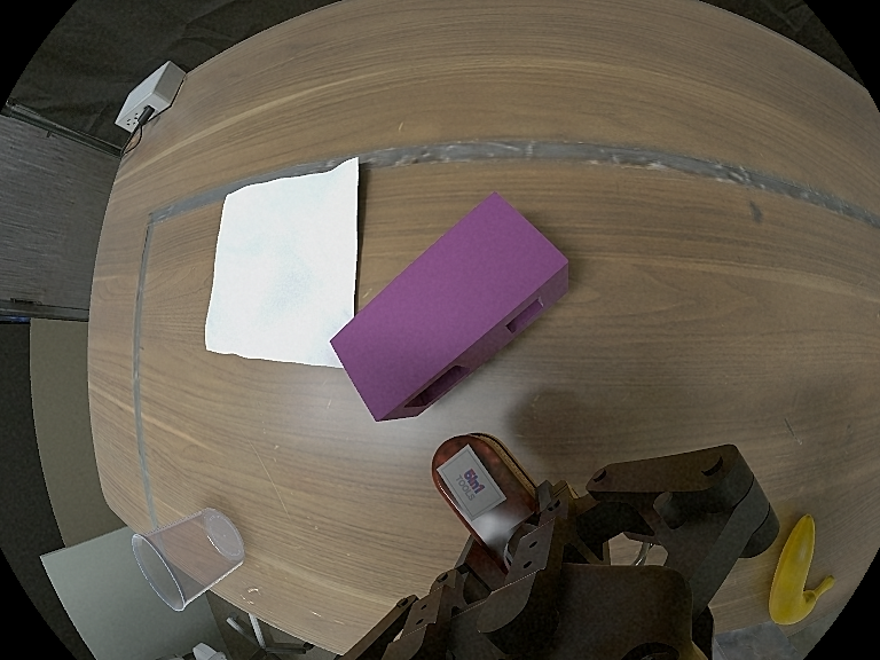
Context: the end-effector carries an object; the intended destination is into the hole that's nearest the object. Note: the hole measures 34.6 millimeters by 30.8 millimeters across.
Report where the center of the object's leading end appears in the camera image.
(452, 440)

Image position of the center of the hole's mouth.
(439, 387)

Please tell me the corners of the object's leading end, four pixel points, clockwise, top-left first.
(430, 451), (452, 433), (470, 430), (451, 446)

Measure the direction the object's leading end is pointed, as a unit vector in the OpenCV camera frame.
[-0.60, -0.69, 0.41]

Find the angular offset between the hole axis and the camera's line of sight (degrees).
77

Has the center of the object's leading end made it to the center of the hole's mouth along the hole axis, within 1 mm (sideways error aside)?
no

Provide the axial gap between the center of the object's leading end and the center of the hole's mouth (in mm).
27

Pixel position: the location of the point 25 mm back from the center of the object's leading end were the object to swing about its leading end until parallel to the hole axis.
(482, 483)

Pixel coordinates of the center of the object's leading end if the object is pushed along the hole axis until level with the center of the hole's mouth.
(420, 394)

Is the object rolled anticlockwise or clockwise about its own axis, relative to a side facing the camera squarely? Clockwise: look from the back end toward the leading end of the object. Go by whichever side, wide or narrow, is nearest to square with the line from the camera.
anticlockwise

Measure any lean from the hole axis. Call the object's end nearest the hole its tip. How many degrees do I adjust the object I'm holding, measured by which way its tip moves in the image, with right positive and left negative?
3°

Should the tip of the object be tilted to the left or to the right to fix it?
The tip should be tilted to the right.

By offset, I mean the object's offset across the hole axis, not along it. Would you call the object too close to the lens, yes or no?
Yes

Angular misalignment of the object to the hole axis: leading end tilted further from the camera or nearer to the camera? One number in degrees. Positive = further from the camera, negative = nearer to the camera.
4

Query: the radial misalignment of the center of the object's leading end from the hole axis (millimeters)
14
